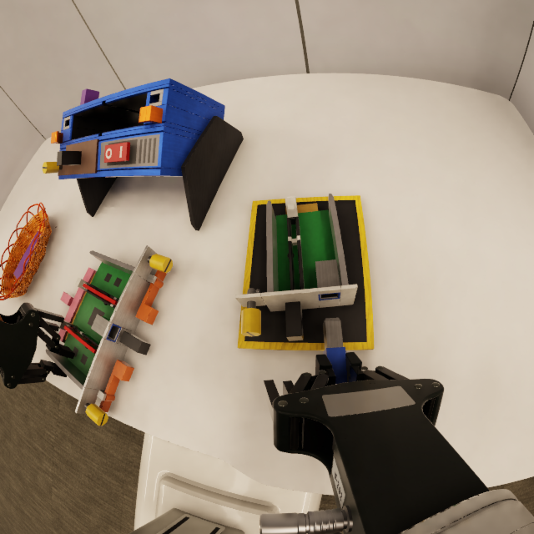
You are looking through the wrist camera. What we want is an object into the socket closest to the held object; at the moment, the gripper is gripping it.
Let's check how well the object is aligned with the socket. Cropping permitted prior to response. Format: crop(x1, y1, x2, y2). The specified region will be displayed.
crop(270, 290, 380, 400)
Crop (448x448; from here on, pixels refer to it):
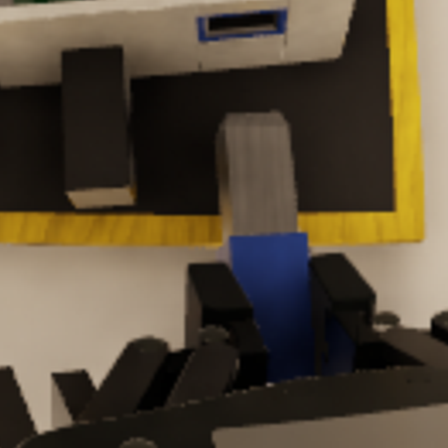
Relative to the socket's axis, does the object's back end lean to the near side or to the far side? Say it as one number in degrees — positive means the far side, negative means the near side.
-1.9
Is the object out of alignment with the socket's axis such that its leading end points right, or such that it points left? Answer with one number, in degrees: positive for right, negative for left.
-0.5
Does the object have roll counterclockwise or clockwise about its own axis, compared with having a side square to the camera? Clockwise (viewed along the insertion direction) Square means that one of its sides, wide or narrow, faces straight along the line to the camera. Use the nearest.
clockwise
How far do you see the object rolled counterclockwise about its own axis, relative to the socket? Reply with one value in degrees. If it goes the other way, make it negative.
-11.9
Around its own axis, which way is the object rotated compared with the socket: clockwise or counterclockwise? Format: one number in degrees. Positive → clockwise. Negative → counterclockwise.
11.9
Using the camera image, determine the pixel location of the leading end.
(249, 118)
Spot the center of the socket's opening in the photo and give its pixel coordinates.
(242, 26)
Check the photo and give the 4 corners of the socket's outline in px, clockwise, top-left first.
(205, 19), (278, 12), (276, 32), (207, 38)
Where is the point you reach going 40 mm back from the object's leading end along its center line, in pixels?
(268, 335)
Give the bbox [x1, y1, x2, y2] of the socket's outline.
[205, 12, 278, 38]
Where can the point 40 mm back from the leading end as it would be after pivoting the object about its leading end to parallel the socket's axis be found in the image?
(266, 336)
